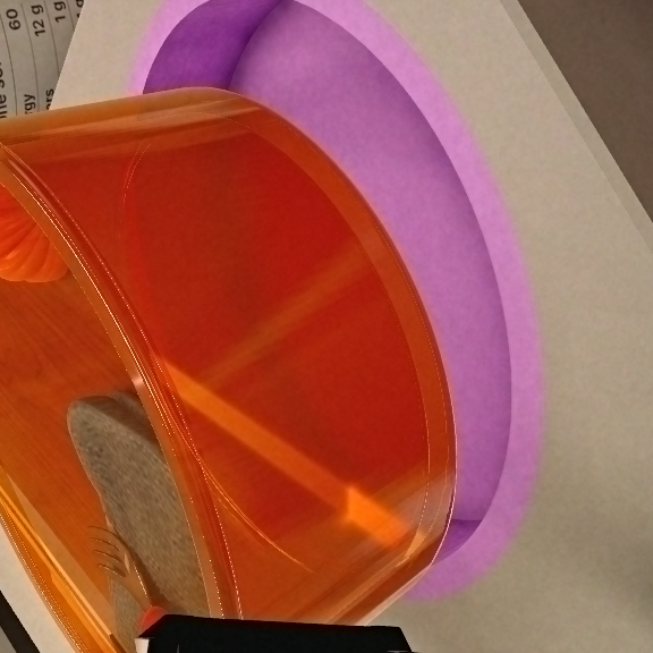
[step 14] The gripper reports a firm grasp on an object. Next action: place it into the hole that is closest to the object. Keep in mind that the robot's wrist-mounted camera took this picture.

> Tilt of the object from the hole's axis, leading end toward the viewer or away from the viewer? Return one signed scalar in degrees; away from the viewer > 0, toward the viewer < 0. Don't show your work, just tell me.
1.0
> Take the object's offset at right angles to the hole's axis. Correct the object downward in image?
No
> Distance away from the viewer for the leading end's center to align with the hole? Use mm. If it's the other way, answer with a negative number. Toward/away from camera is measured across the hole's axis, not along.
-8
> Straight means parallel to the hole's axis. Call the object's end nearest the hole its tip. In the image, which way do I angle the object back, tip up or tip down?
Tip down
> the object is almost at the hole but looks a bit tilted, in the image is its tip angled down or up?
its tip is angled up.
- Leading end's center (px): (260, 350)
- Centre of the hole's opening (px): (277, 300)
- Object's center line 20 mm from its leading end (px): (151, 400)
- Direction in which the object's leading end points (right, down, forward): [0.80, -0.34, 0.49]
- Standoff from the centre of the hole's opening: 2 mm
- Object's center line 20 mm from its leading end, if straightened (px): (149, 396)
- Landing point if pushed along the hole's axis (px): (269, 347)
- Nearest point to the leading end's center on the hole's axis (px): (269, 303)
